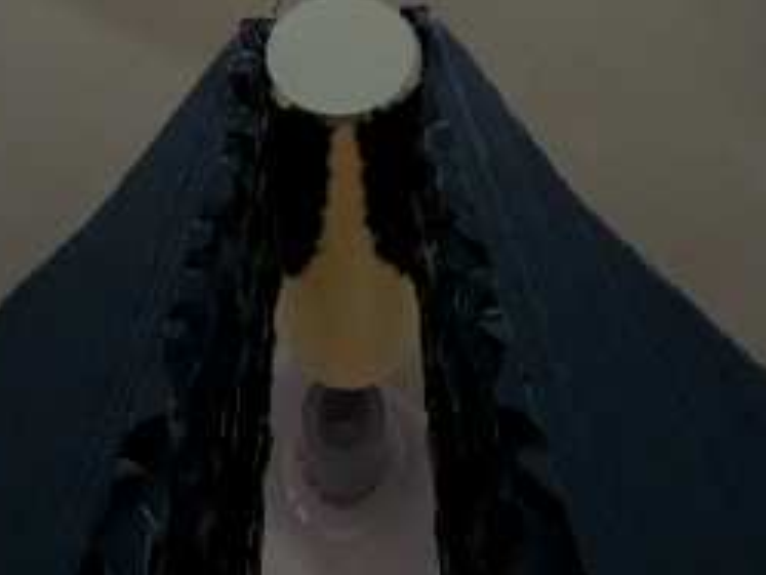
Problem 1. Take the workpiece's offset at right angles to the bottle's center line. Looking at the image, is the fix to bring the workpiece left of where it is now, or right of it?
The fix is to bring it left.

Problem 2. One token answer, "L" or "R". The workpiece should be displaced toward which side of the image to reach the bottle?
L

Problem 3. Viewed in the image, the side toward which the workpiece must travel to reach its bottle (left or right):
Left

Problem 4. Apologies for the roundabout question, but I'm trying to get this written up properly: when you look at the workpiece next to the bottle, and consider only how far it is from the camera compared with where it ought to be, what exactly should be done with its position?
Move it closer to the camera

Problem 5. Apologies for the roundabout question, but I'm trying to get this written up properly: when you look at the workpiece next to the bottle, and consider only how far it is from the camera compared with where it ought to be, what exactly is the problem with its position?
It's too far from the camera
